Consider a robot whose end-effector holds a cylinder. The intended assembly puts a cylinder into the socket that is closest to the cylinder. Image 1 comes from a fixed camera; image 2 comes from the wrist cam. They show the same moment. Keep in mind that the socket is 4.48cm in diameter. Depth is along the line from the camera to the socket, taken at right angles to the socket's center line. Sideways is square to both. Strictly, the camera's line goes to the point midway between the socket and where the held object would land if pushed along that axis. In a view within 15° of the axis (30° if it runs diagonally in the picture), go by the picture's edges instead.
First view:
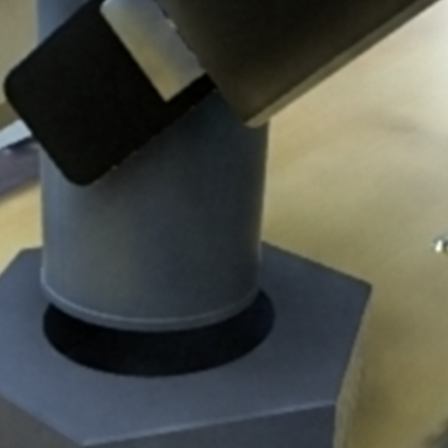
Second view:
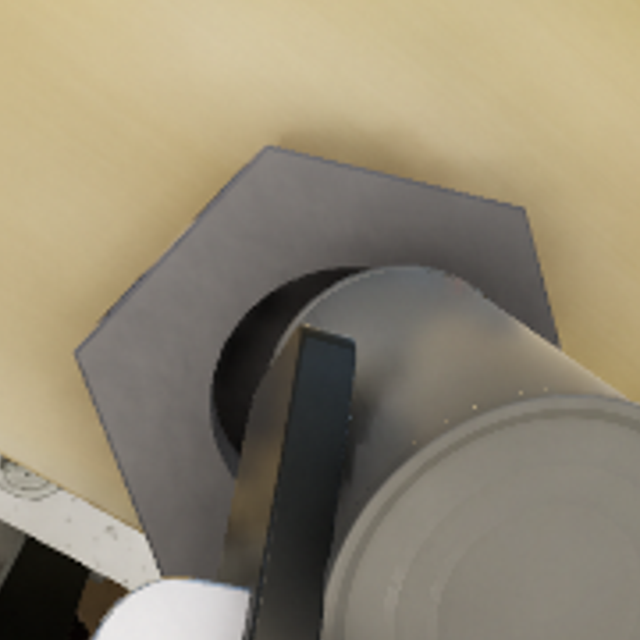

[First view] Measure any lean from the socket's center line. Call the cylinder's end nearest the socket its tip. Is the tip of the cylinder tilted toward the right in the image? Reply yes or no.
no
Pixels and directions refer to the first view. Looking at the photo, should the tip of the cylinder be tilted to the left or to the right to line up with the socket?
To the right.
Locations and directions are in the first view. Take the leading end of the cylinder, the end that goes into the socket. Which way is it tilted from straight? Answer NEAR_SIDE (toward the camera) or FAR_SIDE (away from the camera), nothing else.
NEAR_SIDE
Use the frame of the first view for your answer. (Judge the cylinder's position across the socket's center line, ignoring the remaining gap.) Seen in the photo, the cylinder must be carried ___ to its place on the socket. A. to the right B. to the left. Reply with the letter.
A
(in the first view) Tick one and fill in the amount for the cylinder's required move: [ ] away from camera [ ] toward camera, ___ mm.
Toward camera, 7.5 mm
